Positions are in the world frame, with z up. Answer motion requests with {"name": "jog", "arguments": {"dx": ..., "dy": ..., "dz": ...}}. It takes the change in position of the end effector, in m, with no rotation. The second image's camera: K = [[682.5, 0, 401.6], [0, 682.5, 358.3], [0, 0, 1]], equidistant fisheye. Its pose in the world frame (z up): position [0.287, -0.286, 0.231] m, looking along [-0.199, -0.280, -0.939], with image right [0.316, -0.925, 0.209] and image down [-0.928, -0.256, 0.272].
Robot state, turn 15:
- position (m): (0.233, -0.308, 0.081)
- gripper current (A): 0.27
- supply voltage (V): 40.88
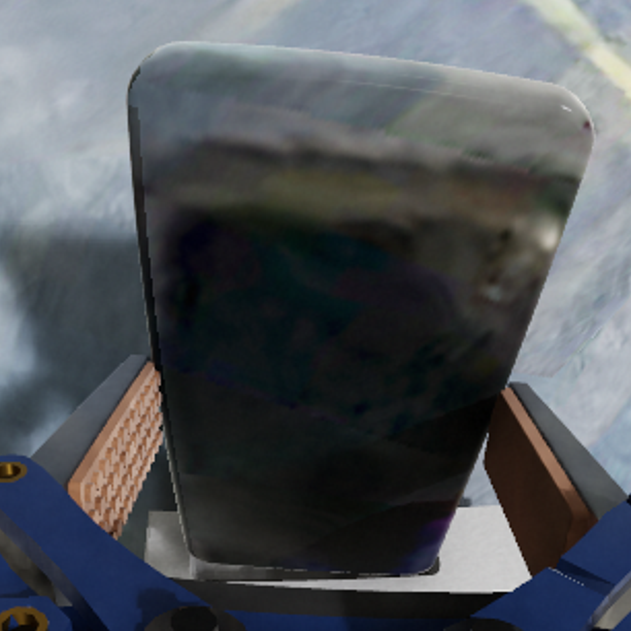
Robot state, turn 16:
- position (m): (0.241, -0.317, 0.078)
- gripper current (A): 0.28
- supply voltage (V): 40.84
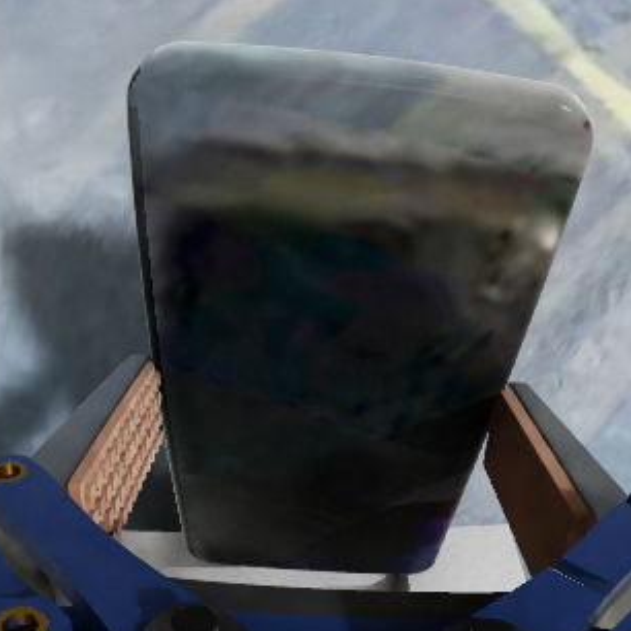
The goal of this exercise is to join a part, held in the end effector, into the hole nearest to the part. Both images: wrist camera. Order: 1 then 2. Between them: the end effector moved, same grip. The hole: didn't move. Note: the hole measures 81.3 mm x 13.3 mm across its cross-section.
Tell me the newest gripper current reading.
0.28 A
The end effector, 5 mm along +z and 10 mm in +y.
{"name": "jog", "arguments": {"dx": 0.000, "dy": 0.010, "dz": 0.005}}
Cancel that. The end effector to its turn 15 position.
{"name": "jog", "arguments": {"dx": -0.008, "dy": 0.009, "dz": 0.003}}
